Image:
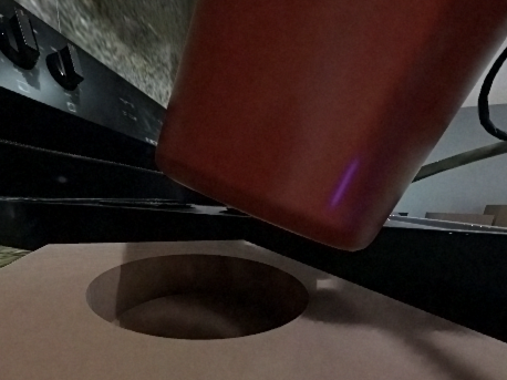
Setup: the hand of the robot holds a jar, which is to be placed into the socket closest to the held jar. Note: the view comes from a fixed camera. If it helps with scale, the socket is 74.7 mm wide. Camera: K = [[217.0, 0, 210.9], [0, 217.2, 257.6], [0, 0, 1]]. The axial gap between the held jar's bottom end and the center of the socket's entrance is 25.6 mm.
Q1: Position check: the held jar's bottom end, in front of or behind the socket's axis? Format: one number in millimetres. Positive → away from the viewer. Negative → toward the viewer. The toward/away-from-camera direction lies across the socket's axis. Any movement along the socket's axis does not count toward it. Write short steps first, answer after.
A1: Bottom at (252, 209), socket at (200, 277)
Gap along the axis ≈ 25.6 mm
Pushed straight in, it lands at (246, 277)
Its miss has a component of 2.7 px away from the viewer
Scale that way ≈ 0.9 px/mm
Offset = 2.7 / 0.9 = 3.0 mm
So: 3.0

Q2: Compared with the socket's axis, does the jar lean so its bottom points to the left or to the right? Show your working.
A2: Bottom at (252, 209)
50 mm back along its center line: (327, 40)
If it were straight, that would be at (266, 35)
The difference has a component of 59.4 px to the right
At about 3.55 px/mm, that's 59.4 / 3.55 = 16.7 mm
Its top leans asin(16.7 / 50) = 20° that way, so its bottom points to the left
So: Left

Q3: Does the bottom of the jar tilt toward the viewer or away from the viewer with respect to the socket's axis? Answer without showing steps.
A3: Away
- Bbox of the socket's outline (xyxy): [85, 254, 308, 339]
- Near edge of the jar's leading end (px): (267, 223)
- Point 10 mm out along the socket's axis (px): (201, 251)
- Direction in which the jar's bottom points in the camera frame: [-0.36, 0.88, 0.31]
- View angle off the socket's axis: 70°
